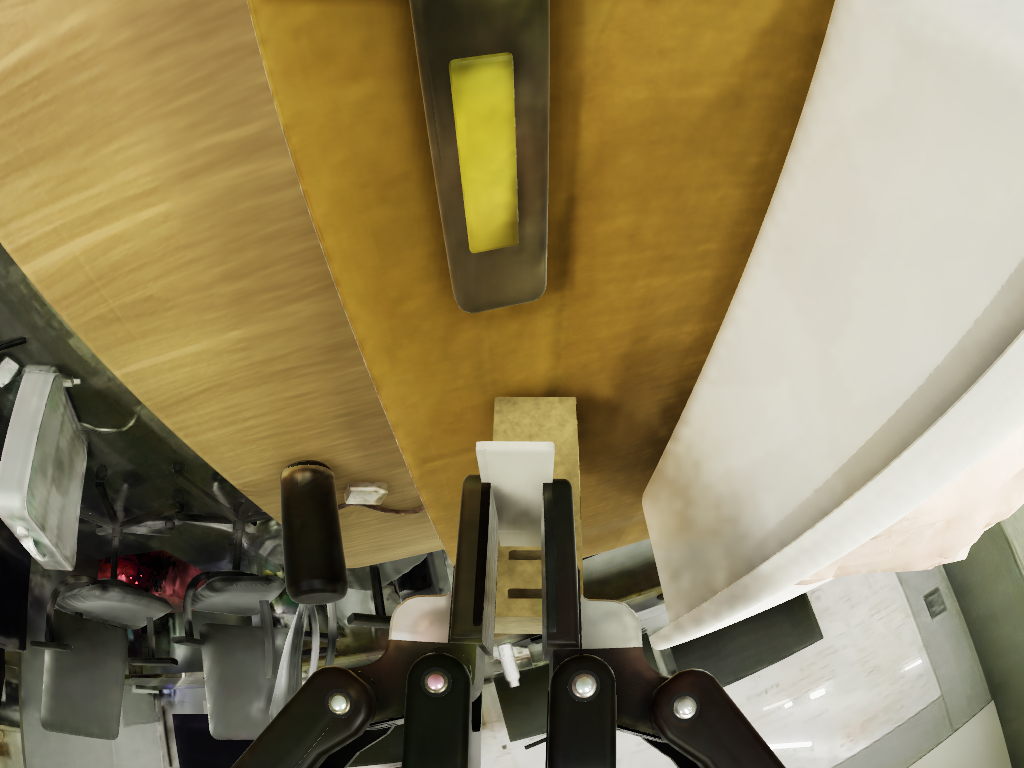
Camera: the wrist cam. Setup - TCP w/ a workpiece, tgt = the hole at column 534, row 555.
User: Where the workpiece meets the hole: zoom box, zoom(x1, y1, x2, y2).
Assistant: zoom(430, 470, 610, 650)
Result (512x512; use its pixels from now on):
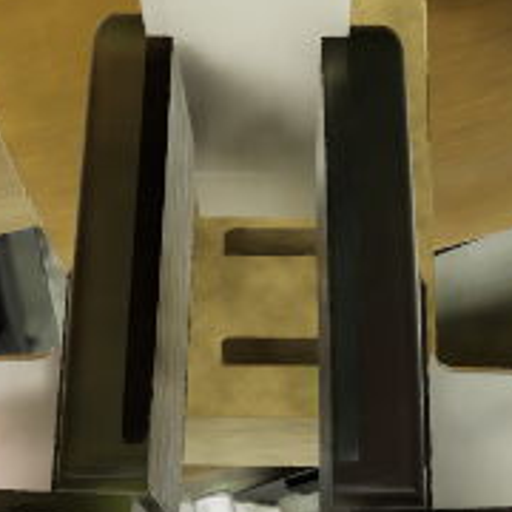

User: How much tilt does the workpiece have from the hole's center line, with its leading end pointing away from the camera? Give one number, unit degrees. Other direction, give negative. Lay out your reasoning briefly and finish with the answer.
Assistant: If it were straight, the workpiece would be seen about 17° from end-on
It's seen about 20° from end-on
Its back end leans 20 - 17 = 3° further from the camera, so its leading end points nearer to the camera
Final answer: -3

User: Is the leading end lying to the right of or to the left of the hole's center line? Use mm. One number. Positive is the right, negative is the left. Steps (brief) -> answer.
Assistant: Leading end at (260, 211), hole at (295, 242)
Gap along the axis ≈ 21.7 mm
Pushed straight in, it lands at (262, 266)
Its miss has a component of 33.4 px to the left
Scale that way ≈ 8.84 px/mm
Offset = 33.4 / 8.84 = 3.8 mm
Final answer: -3.8

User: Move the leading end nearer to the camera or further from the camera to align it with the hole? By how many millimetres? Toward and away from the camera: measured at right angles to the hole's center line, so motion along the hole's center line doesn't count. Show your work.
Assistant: Leading end at (260, 211), hole at (295, 242)
Gap along the axis ≈ 21.7 mm
Pushed straight in, it lands at (262, 266)
Its miss has a component of 24.4 px nearer to the camera
Scale that way ≈ 8.37 px/mm
Offset = 24.4 / 8.37 = 2.9 mm
Final answer: further, 2.9 mm

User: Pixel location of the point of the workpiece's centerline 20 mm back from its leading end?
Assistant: (255, 134)

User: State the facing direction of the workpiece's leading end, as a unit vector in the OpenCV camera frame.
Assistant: [0.03, 0.61, 0.80]

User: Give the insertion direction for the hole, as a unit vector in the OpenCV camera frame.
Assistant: [0.03, 0.56, 0.83]

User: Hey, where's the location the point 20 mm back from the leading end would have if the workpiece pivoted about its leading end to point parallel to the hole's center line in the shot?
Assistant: (257, 146)
